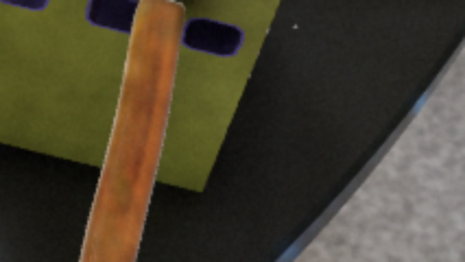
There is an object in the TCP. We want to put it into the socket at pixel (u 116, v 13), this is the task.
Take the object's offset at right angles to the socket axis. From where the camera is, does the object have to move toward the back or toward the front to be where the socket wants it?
back
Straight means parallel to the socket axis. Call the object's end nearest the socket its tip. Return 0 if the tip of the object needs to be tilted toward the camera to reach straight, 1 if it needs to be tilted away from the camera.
0
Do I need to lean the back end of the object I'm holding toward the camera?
No.
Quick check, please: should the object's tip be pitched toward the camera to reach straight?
Yes
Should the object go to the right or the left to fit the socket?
It should go to the left.
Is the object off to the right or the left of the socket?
It's off to the right.
